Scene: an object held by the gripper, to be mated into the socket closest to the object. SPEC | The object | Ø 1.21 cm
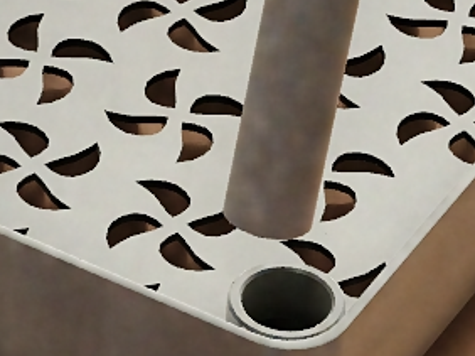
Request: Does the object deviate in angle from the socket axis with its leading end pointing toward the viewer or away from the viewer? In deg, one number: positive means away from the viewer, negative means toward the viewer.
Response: -14
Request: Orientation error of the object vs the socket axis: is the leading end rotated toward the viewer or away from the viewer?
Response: Toward
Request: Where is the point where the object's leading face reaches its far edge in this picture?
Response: x=267, y=198
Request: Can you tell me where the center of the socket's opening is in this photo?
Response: x=286, y=299
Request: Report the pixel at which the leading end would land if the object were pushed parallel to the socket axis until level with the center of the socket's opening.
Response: x=260, y=295
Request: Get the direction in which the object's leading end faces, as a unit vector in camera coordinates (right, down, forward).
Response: [-0.16, 0.87, 0.47]
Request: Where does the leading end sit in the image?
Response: x=267, y=219
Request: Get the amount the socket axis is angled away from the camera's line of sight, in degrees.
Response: 49 degrees
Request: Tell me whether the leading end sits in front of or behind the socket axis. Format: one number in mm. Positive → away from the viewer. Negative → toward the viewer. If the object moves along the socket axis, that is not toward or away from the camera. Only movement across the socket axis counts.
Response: 0
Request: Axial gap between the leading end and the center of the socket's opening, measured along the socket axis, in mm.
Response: 14 mm
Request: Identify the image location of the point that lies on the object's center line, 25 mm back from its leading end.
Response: x=301, y=51
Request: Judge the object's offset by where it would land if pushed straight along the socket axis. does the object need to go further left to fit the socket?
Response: no
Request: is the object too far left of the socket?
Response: yes
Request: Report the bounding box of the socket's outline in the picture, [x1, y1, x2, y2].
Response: [241, 268, 332, 329]
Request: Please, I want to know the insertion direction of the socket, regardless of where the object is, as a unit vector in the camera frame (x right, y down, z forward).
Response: [-0.04, 0.75, 0.66]
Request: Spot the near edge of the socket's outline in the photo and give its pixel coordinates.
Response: x=284, y=329
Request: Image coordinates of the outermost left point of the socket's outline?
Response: x=240, y=295
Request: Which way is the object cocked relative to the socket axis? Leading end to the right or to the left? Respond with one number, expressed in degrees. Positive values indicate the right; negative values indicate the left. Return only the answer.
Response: -6
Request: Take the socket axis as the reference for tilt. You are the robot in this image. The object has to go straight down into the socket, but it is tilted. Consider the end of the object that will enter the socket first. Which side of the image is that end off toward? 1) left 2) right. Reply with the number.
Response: 1
